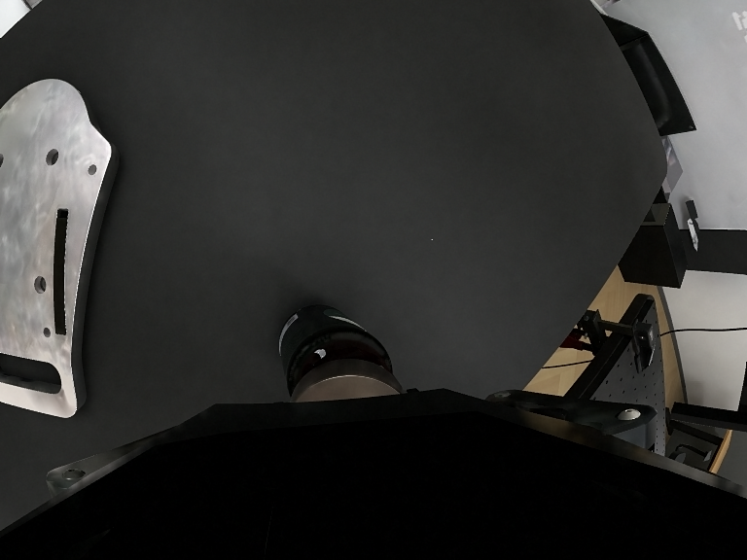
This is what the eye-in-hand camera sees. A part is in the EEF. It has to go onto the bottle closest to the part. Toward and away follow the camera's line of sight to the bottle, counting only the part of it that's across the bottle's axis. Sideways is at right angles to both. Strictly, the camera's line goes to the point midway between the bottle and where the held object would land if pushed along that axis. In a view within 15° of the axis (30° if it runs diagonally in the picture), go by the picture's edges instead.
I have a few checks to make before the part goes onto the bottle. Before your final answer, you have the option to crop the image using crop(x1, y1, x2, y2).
crop(210, 330, 420, 540)
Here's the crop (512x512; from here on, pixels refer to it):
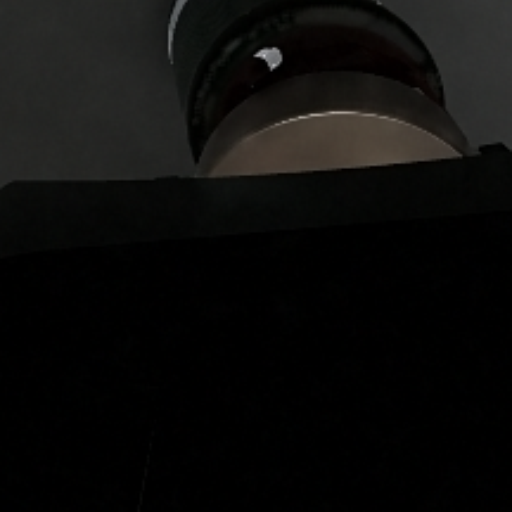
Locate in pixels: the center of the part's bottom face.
(337, 202)
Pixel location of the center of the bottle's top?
(353, 170)
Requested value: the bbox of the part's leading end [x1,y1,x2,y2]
[194, 70, 480, 313]
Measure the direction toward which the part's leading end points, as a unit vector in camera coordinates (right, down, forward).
[-0.11, -0.13, 0.99]
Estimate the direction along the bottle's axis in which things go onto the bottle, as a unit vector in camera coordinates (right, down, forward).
[-0.33, -0.09, 0.94]
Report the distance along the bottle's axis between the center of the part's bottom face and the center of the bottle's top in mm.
16.0 mm
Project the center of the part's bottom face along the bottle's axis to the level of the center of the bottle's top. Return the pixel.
(317, 167)
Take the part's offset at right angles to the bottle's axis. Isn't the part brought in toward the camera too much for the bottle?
Yes
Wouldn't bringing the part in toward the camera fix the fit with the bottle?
No
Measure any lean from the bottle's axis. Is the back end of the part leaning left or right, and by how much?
Left, 12.3°
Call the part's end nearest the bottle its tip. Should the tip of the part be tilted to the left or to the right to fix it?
The tip should be tilted to the left.
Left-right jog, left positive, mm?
-6.0 mm
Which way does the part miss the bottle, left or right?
left
